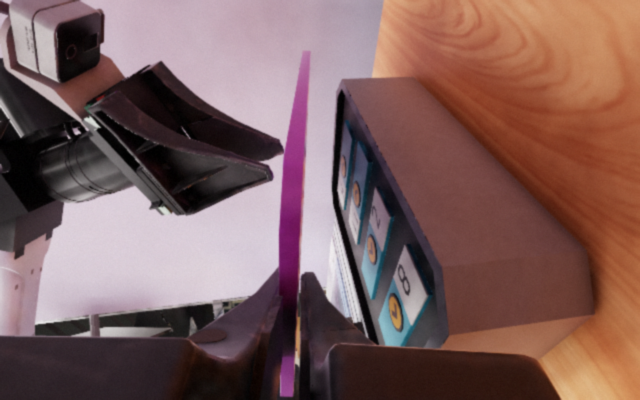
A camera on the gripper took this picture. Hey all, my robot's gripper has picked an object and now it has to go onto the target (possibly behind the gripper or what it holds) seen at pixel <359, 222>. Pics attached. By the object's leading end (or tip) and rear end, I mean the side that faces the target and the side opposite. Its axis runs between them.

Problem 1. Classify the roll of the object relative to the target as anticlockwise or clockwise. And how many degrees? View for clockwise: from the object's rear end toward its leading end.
7° anticlockwise

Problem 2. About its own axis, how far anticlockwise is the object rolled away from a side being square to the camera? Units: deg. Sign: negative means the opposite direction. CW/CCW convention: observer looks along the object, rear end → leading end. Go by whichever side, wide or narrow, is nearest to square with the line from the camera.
-33

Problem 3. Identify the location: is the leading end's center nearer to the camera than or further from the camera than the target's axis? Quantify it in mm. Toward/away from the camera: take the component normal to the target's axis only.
Unclear from this view: probably between 17.0 mm nearer and 5.0 mm nearer. I'd look again from closer, or from another side.

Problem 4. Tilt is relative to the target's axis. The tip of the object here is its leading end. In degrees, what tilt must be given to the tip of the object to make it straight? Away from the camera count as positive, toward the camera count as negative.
+4°

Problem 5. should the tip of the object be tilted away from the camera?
yes

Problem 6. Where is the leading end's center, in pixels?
[303, 188]

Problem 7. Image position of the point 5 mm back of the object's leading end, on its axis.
[296, 187]

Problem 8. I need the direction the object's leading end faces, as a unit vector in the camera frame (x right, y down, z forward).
[1.00, 0.05, 0.05]

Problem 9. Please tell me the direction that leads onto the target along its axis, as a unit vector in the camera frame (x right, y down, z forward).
[0.99, -0.08, 0.13]

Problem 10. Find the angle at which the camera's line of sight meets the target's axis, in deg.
76

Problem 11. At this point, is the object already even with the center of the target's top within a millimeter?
no

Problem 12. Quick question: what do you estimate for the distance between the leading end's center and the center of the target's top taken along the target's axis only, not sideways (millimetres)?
36.2

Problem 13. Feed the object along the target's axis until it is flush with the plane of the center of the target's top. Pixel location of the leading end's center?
[359, 183]
